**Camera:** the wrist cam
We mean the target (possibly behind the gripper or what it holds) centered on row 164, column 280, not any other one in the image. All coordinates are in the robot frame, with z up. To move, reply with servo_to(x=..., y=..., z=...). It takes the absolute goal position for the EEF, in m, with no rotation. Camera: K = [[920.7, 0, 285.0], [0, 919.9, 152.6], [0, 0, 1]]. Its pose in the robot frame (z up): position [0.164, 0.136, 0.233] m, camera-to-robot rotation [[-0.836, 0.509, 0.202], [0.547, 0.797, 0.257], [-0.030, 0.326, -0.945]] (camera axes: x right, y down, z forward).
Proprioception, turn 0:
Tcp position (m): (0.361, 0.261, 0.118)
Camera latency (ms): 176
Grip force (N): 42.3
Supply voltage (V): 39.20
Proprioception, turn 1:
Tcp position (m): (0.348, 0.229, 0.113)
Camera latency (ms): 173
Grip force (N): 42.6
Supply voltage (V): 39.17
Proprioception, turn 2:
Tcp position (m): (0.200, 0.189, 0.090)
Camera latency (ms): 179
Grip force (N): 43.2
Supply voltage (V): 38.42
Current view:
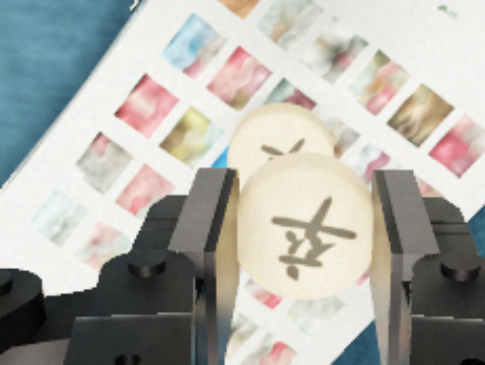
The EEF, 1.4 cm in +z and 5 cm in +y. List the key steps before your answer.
Now at (0.200, 0.189, 0.090)
Move by (0.000, 0.050, 0.014)
x: 0.200 + 0.000 = 0.200
y: 0.189 + 0.050 = 0.239
z: 0.090 + 0.014 = 0.104
Answer: servo_to(x=0.200, y=0.239, z=0.104)
